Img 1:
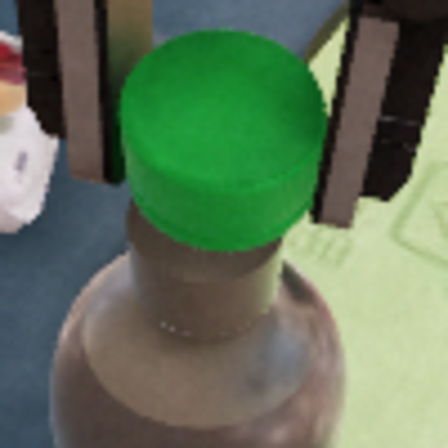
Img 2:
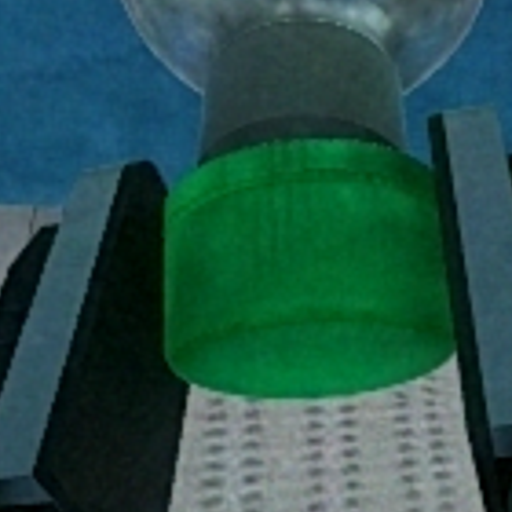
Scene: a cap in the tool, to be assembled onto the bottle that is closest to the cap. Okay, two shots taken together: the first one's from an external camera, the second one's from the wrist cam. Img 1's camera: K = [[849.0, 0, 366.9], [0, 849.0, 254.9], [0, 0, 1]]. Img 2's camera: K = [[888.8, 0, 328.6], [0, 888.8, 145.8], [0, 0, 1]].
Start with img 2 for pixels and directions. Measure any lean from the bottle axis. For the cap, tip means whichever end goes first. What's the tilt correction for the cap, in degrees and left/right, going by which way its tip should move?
3° right

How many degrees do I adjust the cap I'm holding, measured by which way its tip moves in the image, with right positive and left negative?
3°

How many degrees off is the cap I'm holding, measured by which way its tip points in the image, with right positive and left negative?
-3°

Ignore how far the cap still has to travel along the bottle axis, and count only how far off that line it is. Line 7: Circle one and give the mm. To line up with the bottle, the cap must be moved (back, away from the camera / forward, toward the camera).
Back, away from the camera, 5.4 mm

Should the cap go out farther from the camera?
Yes

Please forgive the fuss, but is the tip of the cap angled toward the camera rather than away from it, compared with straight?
Yes
